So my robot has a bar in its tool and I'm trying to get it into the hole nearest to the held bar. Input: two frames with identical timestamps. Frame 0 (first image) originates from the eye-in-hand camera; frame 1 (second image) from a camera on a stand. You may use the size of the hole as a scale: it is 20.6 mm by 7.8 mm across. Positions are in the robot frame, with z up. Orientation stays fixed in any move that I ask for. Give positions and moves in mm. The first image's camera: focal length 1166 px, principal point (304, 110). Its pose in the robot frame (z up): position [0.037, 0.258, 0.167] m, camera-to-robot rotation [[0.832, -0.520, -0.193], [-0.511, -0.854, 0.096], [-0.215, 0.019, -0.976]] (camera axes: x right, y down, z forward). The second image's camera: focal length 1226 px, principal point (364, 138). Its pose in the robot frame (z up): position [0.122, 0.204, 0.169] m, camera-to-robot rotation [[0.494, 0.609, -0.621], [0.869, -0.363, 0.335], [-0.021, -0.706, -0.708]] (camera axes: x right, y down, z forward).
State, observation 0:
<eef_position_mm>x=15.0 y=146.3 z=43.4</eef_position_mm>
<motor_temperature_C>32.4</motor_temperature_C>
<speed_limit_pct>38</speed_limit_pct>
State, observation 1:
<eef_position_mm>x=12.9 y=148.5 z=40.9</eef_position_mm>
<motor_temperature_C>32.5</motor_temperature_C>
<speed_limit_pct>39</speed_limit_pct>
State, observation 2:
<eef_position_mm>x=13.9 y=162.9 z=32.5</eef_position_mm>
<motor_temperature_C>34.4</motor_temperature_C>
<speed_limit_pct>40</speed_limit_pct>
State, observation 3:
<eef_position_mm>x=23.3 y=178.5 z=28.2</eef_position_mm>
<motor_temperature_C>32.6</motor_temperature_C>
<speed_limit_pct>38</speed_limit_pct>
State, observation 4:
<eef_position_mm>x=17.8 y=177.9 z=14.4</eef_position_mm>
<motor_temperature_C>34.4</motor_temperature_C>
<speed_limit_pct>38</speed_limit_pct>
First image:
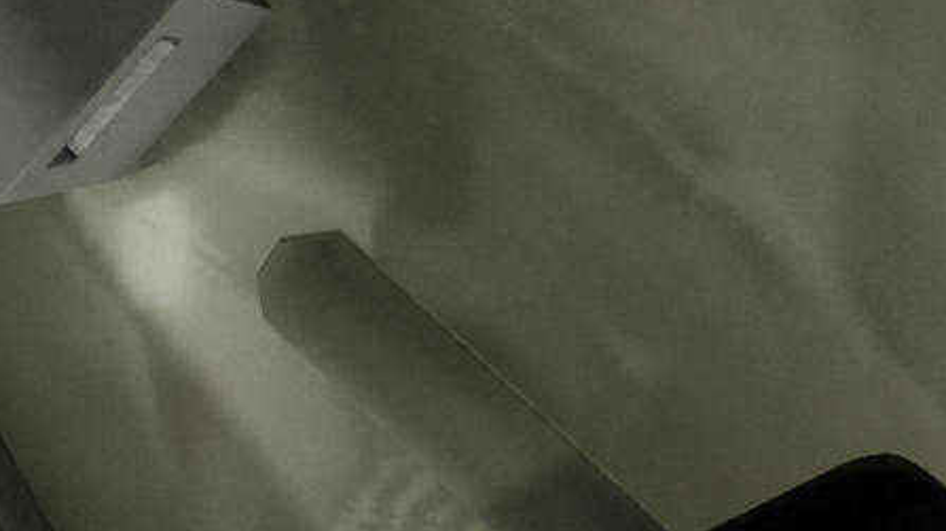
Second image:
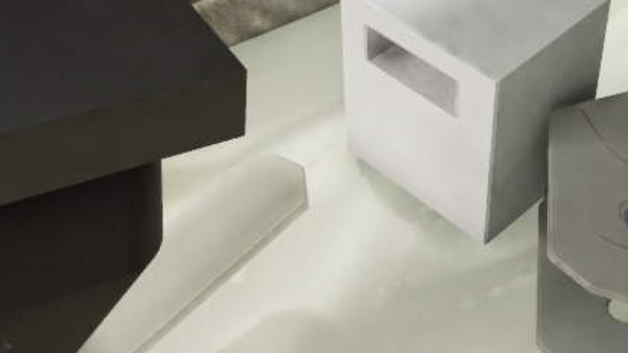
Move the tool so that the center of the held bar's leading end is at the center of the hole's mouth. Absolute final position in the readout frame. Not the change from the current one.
x=10.9 y=203.4 z=17.5
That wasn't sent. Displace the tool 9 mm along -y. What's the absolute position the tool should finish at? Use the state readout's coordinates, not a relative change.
x=17.8 y=168.9 z=14.4
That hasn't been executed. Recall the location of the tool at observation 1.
x=12.9 y=148.5 z=40.9
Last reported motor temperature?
34.4 C
